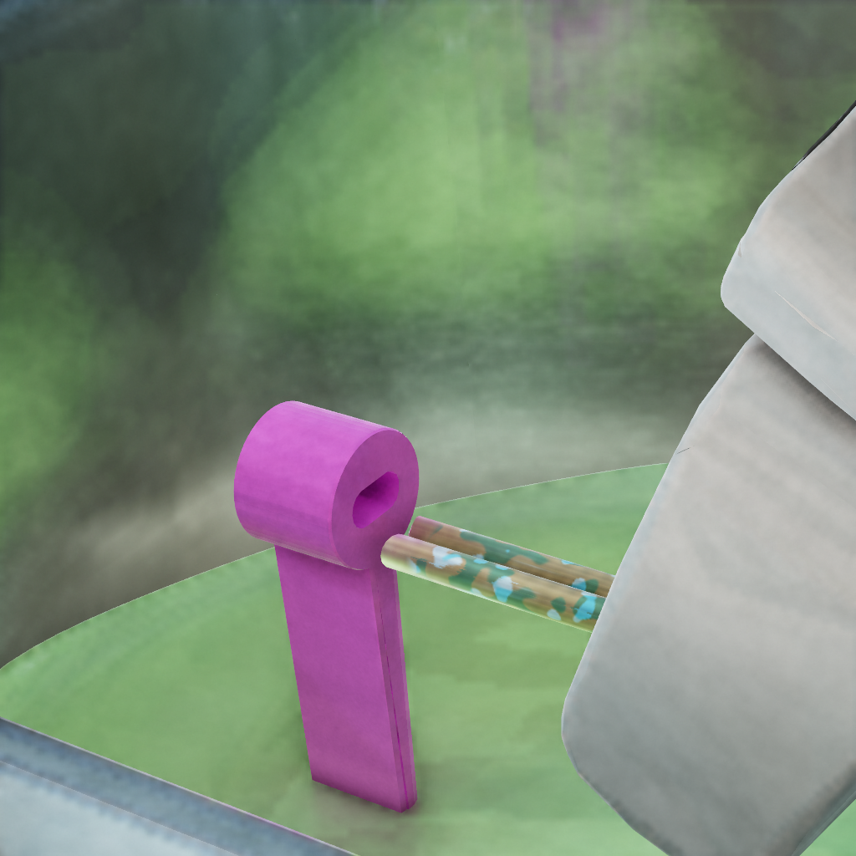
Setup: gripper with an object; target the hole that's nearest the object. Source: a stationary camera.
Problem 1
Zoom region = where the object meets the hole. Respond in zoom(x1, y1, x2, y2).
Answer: zoom(300, 320, 650, 670)
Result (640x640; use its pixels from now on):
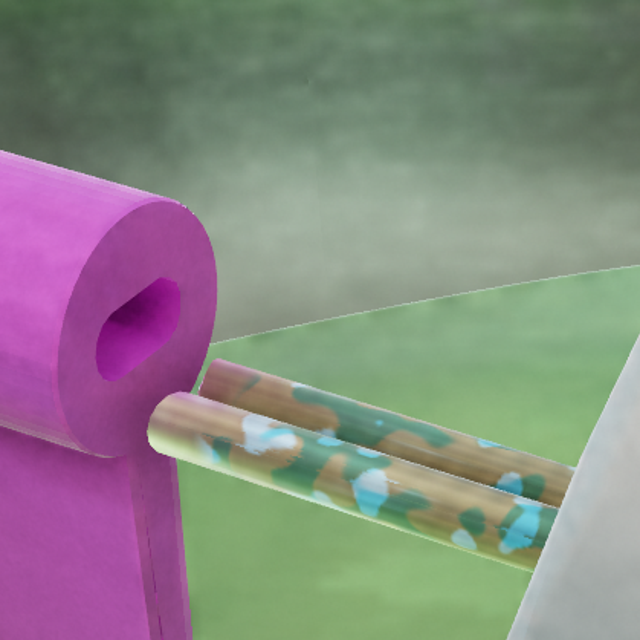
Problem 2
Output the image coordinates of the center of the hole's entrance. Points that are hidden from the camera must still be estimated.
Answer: (138, 329)
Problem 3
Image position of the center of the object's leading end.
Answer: (182, 403)
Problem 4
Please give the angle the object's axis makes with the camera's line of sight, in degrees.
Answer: 56
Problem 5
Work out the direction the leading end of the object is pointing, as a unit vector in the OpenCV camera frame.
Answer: [-0.80, -0.23, 0.56]
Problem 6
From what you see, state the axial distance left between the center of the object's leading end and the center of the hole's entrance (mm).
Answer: 8
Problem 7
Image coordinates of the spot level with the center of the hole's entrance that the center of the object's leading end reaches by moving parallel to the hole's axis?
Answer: (125, 385)
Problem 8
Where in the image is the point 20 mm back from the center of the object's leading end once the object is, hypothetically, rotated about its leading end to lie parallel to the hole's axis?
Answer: (337, 451)
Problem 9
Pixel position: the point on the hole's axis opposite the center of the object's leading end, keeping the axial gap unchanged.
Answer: (196, 346)
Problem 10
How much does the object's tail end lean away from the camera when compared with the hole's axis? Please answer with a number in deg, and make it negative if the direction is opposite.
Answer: 0
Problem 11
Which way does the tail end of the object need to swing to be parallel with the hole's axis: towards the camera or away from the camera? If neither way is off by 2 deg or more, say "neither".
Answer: neither
